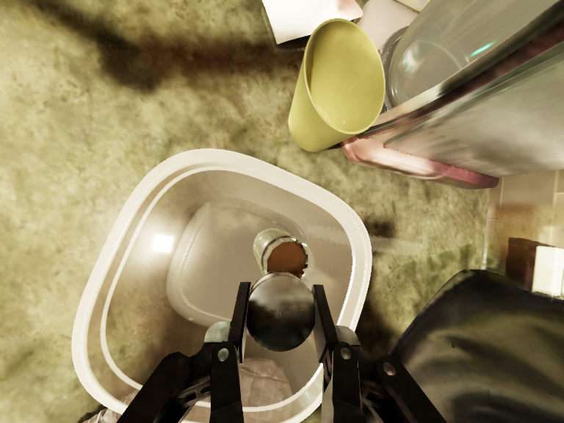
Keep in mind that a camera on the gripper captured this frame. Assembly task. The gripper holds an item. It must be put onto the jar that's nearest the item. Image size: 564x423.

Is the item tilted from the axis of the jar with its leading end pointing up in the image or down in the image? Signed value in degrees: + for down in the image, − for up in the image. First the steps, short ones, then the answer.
Leading end at x=279, y=305
10 mm back along its center line: x=280, y=310
If it were straight, that would be at x=282, y=312
The difference has a component of 2.7 px up in the image
At about 1.61 px/mm, that's 2.7 / 1.61 = 1.7 mm
Its back end leans asin(1.7 / 10) = 10° that way, so its leading end points down in the image
Answer: 10

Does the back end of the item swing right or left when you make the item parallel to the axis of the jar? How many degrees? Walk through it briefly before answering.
Leading end at x=279, y=305
10 mm back along its center line: x=280, y=310
If it were straight, that would be at x=282, y=312
The difference has a component of 2.2 px left
At about 1.58 px/mm, that's 2.2 / 1.58 = 1.4 mm
Its back end leans asin(1.4 / 10) = 8° that way, so its leading end points right
Answer: right, 8°

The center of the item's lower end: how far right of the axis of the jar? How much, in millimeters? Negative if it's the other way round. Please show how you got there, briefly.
Leading end at x=279, y=305, jar at x=290, y=265
Gap along the axis ≈ 7.6 mm
Pushed straight on, it lands at x=277, y=300
Its miss has a component of 13.3 px left
Scale that way ≈ 1.37 px/mm
Offset = 13.3 / 1.37 = 9.7 mm
Answer: -9.7

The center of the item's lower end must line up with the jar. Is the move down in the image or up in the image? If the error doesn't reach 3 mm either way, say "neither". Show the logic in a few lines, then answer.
Leading end at x=279, y=305, jar at x=290, y=265
Gap along the axis ≈ 7.6 mm
Pushed straight on, it lands at x=277, y=300
Its miss has a component of 34.5 px down in the image
Scale that way ≈ 1.4 px/mm
Offset = 34.5 / 1.4 = 24.6 mm
Answer: up
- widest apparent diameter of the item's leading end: 71 px
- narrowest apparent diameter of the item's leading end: 66 px
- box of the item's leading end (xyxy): [245, 271, 312, 341]
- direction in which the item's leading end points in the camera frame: [-0.08, 0.17, 0.98]
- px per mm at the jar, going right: 1.3
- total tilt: 13°
